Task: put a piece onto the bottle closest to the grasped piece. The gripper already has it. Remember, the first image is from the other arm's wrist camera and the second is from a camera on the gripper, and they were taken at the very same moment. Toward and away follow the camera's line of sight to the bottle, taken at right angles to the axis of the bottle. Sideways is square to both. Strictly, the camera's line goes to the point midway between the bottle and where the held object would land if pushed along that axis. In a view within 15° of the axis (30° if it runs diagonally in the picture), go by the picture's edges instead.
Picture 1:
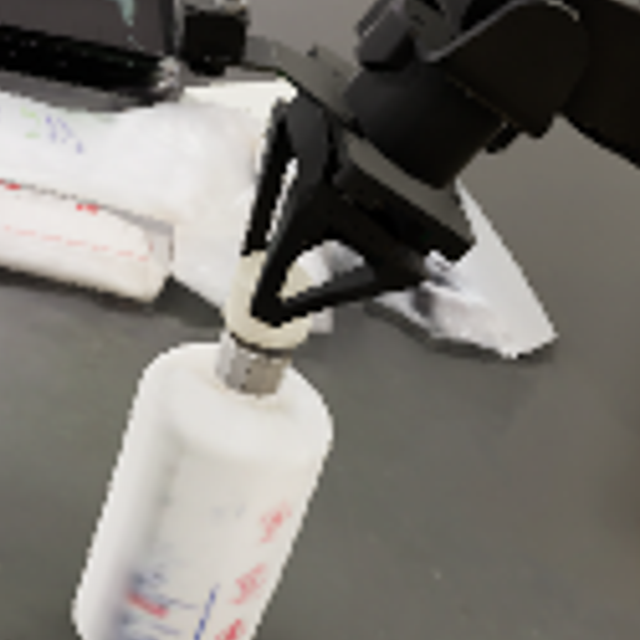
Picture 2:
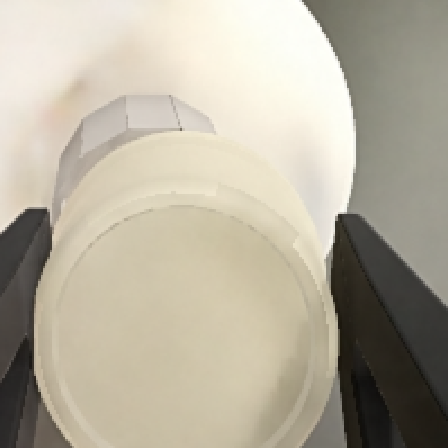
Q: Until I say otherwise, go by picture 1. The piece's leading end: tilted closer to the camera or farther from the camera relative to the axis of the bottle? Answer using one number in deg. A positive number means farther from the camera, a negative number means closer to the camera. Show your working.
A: If it were straight, the piece would be seen about 62° from end-on
It's seen about 53° from end-on
Its rear end leans 62 - 53 = 9° closer to the camera, so its leading end points farther from the camera
So: 9
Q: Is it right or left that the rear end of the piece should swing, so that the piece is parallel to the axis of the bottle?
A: Right
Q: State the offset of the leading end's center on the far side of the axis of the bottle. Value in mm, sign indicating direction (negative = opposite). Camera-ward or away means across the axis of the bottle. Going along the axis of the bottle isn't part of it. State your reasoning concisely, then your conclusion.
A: Picture 1: leading end at [266, 320], bottle at [258, 340]
Picture 2: leading end at [186, 264], bottle at [151, 226]
Let g be the gap along the axis, d the offset away from picture 1's camera, and s the offset to the right in picture 1
s ≈ 0.9 mm
In picture 1 it looks 9.8 mm out along the axis: 0.88 g + 0.48 d = 9.8
In picture 2 it looks 4.3 mm across the axis (right is positive): 0.91 d - 0.42 s = 4.3
Solving: g = 8.3 mm, d = 5.1 mm
So: 5.1
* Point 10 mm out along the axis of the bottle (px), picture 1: [263, 322]
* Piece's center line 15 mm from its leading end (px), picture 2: [184, 305]
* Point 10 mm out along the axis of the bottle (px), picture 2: [156, 255]
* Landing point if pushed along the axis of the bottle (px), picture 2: [181, 239]
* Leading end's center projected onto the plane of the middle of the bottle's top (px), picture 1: [261, 335]
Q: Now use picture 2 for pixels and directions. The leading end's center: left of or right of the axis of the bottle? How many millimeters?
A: 4.2 mm right
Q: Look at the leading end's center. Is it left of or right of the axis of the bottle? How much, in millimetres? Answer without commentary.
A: 4.2 mm right
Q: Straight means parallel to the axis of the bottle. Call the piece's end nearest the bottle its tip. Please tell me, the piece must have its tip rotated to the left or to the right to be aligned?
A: To the left.
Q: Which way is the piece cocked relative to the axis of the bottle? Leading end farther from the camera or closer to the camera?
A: Farther
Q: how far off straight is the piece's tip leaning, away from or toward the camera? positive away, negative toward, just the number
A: +8°
